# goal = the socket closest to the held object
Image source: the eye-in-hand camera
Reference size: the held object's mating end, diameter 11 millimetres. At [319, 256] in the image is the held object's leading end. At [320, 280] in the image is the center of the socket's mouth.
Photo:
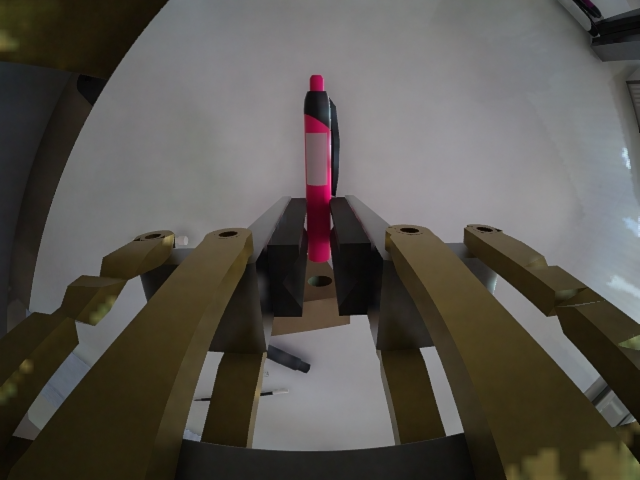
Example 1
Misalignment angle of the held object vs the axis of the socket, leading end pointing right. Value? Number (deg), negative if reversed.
-1
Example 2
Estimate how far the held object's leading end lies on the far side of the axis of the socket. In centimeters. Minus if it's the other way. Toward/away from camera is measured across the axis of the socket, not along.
-0.2
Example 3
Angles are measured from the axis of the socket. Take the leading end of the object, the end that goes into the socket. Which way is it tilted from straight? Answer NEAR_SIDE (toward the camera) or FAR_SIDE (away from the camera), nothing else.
FAR_SIDE
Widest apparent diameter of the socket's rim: 24 px
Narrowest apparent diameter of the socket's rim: 11 px
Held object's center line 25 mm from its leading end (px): [318, 208]
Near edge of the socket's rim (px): [320, 286]
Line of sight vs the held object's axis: 61 degrees
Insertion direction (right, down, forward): [0.03, 0.95, 0.32]
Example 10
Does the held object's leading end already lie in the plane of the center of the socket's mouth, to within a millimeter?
No
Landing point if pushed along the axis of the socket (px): [320, 282]
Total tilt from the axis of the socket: 7 degrees
